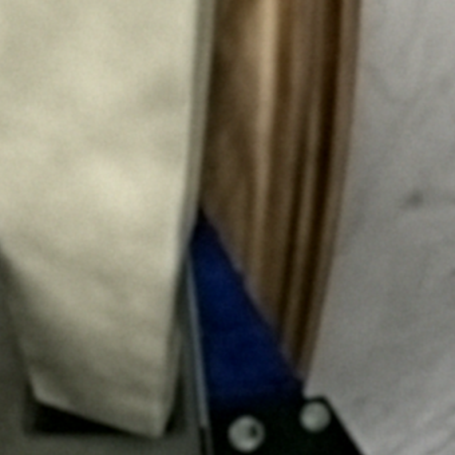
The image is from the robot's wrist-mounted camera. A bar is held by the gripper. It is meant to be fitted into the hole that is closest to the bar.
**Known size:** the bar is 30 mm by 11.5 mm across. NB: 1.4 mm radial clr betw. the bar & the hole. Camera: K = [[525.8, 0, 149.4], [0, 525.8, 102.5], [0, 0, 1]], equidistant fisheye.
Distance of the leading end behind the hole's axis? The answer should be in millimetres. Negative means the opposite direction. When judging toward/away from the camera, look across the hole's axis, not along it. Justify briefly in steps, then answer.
Leading end at [104, 401], hole at [104, 407]
Gap along the axis ≈ 2.8 mm
Pushed straight in, it lands at [104, 406]
Its miss has a component of 0.7 px away from the viewer
Scale that way ≈ 3.54 px/mm
Offset = 0.7 / 3.54 = 0.2 mm
=> +0.2

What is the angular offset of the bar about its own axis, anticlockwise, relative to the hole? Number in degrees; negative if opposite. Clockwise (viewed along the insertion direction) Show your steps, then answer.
Across its leading end, its midline runs from [45, 380] to [166, 419]
Matched to the hole, that would run from [39, 400] to [169, 398]
So it's rolled about 22° clockwise
=> -22

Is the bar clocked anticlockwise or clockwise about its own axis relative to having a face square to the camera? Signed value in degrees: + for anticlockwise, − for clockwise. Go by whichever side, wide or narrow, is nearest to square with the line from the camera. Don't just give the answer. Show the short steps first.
Across its leading end, its midline runs from [45, 380] to [166, 419]
Square to the camera, that would run from [39, 405] to [168, 394]
So it's rolled about 26° clockwise
=> -26

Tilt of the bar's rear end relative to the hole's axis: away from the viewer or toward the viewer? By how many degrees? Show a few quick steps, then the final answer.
If it were straight, the bar would be seen about 30° from end-on
It's seen about 26° from end-on
Its rear end leans 30 - 26 = 4° toward the viewer, so its leading end points away from the viewer
=> toward, 4 degrees

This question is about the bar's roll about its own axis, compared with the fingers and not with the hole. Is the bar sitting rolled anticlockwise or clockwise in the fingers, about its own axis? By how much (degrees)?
clockwise, 21 degrees
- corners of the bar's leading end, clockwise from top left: [54, 362], [173, 398], [159, 440], [35, 400]
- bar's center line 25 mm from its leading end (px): [98, 346]
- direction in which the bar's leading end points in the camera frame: [-0.02, 0.85, 0.52]
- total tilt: 4 degrees
